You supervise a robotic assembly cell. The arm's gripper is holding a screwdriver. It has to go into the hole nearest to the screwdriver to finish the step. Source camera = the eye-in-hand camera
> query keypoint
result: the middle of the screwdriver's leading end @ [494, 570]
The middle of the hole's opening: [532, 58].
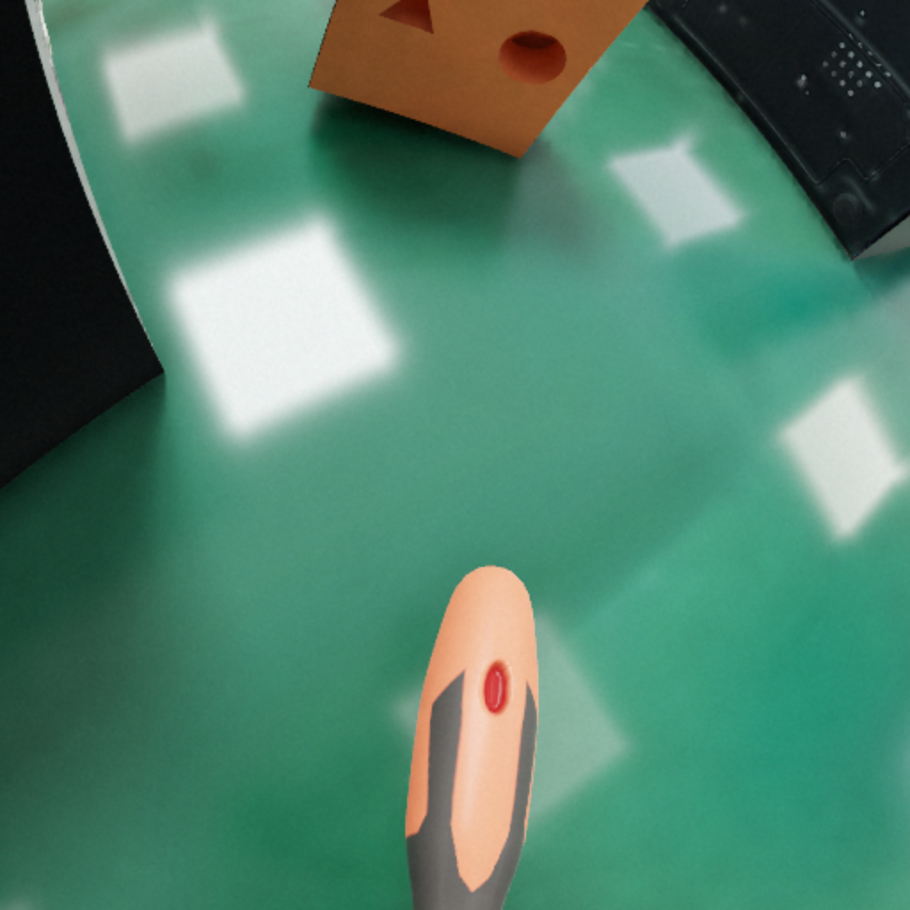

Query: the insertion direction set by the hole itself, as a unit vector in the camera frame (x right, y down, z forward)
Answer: [0.05, -0.94, 0.33]

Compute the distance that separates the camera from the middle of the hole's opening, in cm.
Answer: 25.4 cm

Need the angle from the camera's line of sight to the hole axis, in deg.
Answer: 32

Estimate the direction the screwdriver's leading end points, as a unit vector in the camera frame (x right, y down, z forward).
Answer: [0.09, -0.79, 0.61]

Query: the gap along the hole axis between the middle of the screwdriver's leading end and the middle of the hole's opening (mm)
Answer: 196.8

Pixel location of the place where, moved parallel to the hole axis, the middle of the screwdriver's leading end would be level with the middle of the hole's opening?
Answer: [526, 57]

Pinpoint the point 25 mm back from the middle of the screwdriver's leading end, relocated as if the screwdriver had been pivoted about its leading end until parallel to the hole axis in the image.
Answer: [488, 678]

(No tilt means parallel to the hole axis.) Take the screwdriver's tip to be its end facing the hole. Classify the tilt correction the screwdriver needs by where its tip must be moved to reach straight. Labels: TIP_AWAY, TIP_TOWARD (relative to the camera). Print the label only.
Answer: TIP_TOWARD

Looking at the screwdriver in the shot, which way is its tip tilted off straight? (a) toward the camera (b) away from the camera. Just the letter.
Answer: b

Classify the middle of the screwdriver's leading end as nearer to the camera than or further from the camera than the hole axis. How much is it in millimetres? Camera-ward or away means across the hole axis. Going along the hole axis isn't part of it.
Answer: 0.1 mm nearer

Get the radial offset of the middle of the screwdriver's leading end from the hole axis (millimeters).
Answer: 2.5
